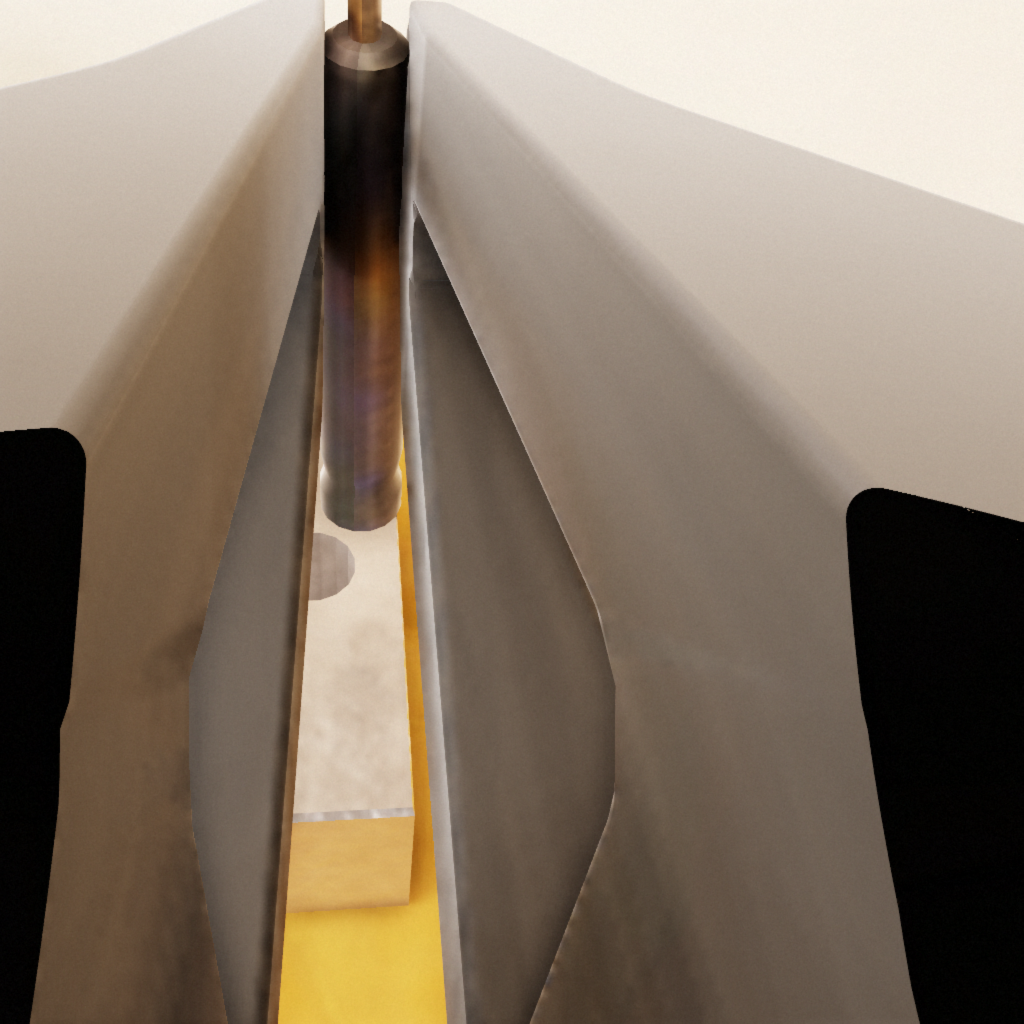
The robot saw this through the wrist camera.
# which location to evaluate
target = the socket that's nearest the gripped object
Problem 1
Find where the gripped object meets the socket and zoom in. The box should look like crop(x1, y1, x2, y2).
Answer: crop(150, 240, 680, 770)
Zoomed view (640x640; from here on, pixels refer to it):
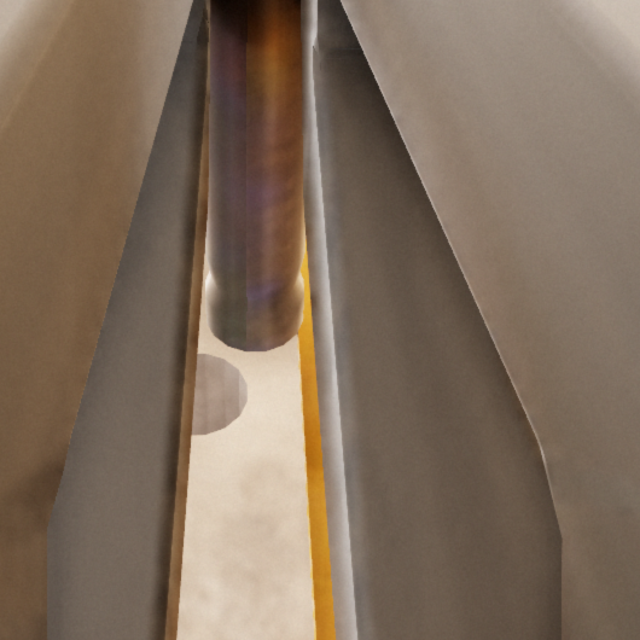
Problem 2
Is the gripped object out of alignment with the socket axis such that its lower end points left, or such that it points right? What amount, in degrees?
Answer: 0°
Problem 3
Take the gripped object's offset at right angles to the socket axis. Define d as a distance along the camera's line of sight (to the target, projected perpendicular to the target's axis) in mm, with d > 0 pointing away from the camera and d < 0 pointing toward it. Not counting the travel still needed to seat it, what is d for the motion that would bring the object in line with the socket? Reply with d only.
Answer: 3.1
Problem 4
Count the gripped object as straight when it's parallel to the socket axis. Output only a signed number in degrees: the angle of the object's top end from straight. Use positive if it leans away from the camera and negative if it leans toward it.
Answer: -3
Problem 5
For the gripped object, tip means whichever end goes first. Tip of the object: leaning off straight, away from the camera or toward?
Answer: Away
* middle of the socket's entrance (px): (194, 393)
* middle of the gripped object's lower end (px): (254, 319)
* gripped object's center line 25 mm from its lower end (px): (255, 71)
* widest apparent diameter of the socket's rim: 108 px
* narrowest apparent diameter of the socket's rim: 82 px
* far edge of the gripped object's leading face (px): (253, 281)
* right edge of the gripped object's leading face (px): (303, 318)
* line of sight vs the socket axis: 39°
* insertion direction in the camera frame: [-0.09, 0.66, 0.75]
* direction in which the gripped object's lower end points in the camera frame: [-0.10, 0.62, 0.78]
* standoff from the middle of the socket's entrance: 12.6 mm
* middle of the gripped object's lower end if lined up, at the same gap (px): (189, 290)
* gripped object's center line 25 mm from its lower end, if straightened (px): (254, 56)
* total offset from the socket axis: 5.8 mm
